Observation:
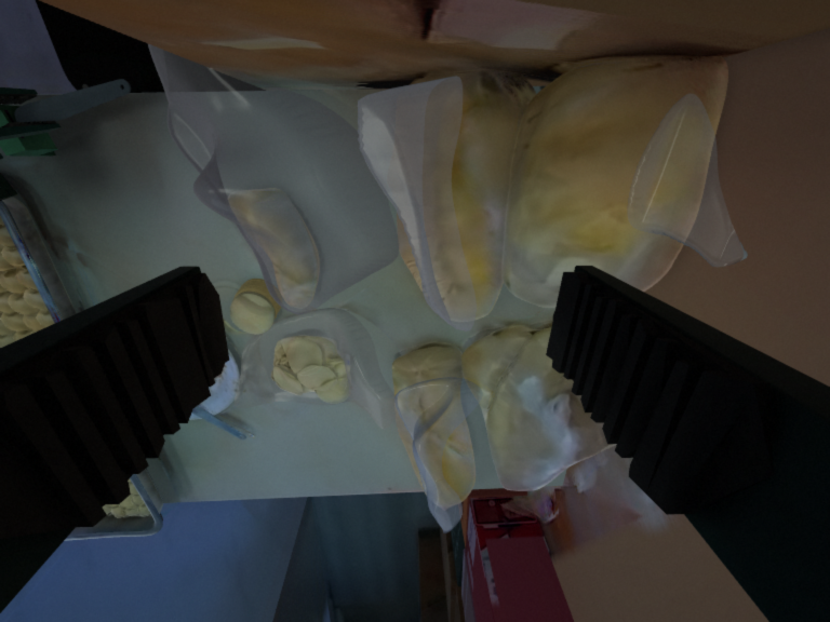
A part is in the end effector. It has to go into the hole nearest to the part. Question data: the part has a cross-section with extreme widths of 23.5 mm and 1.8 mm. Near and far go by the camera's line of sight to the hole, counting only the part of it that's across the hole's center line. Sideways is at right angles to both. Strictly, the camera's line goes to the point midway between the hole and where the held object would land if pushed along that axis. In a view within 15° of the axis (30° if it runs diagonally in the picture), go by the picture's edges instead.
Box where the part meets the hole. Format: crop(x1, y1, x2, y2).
crop(0, 60, 110, 170)
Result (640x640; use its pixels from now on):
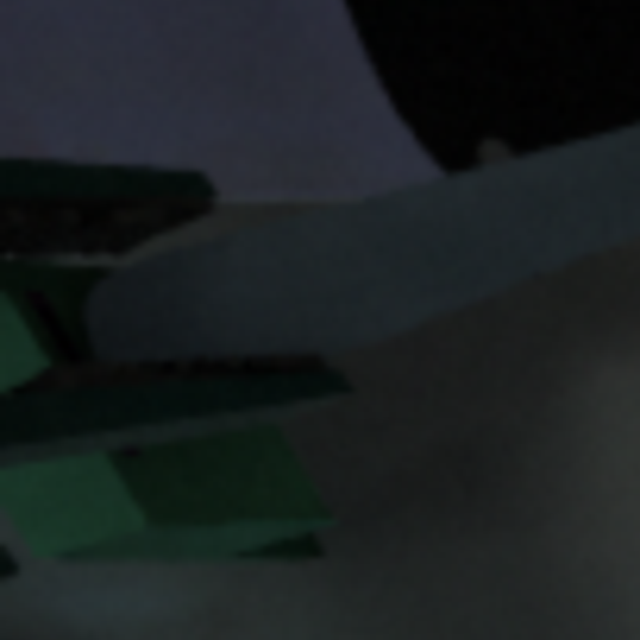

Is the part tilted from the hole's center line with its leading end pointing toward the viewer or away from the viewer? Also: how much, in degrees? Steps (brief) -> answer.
If it were straight, the part would be seen about 36° from end-on
It's seen about 37° from end-on
Its back end leans 37 - 36 = 1° away from the viewer, so its leading end points toward the viewer
Answer: 1 degree toward

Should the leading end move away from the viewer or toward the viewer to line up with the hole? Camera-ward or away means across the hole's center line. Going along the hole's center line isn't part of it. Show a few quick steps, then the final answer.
Leading end at [103, 357], hole at [84, 375]
Gap along the axis ≈ 0.7 mm
Pushed straight in, it lands at [101, 357]
Its miss has a component of 26.7 px away from the viewer
Scale that way ≈ 4.97 px/mm
Offset = 26.7 / 4.97 = 5.4 mm
Answer: Toward
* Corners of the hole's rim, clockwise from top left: [33, 304], [49, 305], [133, 443], [118, 442]
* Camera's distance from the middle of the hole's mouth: 64.0 cm
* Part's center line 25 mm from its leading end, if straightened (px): [189, 328]
